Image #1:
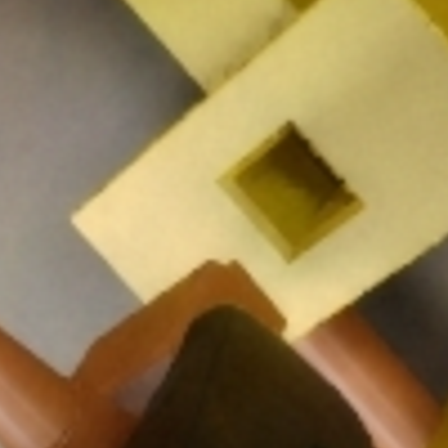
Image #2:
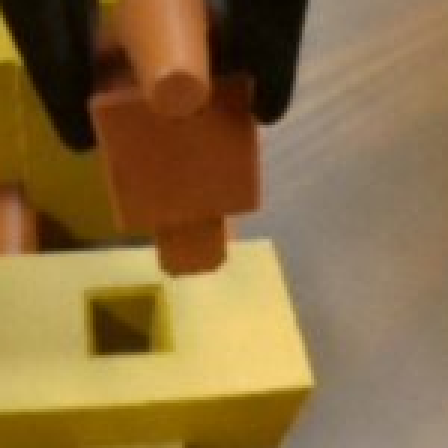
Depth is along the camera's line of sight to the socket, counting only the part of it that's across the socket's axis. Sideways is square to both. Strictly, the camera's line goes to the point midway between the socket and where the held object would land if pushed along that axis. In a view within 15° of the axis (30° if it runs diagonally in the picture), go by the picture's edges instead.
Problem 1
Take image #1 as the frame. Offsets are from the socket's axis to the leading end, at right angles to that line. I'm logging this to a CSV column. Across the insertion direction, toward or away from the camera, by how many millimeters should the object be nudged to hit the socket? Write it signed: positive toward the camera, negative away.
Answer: 8.9
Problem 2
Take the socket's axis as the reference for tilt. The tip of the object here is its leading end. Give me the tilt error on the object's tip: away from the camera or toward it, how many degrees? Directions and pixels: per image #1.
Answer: Away from the camera, 9°
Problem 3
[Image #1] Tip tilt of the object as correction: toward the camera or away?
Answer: As correction, the tip should be tilted 9° toward the camera.
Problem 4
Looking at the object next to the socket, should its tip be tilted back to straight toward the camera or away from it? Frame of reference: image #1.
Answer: Its tip should be tilted back toward the camera.
